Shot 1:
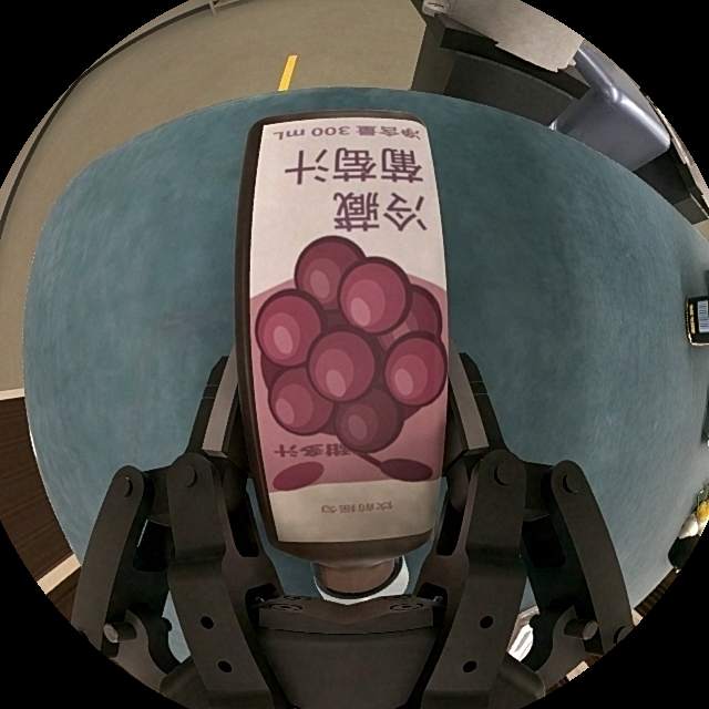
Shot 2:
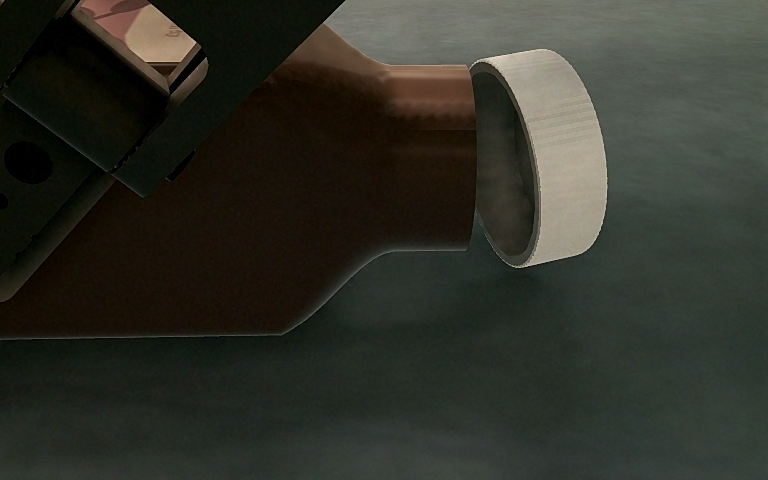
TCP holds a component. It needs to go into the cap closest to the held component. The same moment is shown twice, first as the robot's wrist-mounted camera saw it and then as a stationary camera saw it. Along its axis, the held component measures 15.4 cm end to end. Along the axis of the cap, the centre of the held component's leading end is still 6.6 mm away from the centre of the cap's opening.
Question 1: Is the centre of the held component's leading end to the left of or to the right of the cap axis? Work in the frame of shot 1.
left
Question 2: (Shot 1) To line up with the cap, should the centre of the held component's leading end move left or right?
right
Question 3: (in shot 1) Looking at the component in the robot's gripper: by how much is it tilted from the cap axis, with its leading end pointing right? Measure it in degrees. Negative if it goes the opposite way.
-12
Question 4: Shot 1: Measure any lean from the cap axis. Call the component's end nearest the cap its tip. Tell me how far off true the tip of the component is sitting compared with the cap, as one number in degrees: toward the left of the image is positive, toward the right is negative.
12°
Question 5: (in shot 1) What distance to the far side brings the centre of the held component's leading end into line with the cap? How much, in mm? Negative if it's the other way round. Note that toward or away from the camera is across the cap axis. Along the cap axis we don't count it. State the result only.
3
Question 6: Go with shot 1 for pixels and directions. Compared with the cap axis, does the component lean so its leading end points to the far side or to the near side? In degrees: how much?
far side, 8°
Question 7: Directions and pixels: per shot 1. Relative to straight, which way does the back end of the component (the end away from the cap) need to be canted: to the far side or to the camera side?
Far side
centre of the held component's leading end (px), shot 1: [352, 561]
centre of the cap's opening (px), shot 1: [357, 566]
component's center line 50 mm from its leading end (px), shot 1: [347, 463]
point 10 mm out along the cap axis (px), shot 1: [351, 551]
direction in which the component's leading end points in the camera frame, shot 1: [0.03, 0.99, 0.10]
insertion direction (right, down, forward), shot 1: [0.27, 0.96, 0.02]
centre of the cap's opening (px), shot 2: [495, 165]
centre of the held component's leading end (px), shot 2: [463, 158]
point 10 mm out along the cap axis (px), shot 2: [446, 175]
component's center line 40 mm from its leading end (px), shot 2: [249, 160]
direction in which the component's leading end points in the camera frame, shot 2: [1.00, -0.01, 0.04]
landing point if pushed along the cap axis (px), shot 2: [496, 152]
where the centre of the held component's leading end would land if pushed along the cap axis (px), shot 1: [356, 570]
